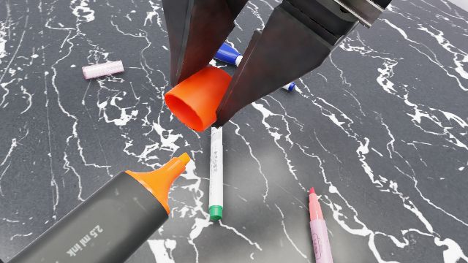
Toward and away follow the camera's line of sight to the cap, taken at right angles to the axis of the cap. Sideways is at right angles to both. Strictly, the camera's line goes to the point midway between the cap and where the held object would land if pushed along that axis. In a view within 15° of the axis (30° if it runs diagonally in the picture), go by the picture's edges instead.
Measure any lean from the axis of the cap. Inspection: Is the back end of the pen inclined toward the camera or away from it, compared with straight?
The back end is inclined 3° toward the camera.
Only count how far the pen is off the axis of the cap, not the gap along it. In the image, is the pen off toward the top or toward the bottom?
Bottom
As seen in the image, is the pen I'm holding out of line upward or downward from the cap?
downward
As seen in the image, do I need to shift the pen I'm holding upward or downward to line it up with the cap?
upward
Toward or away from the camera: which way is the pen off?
Toward the camera
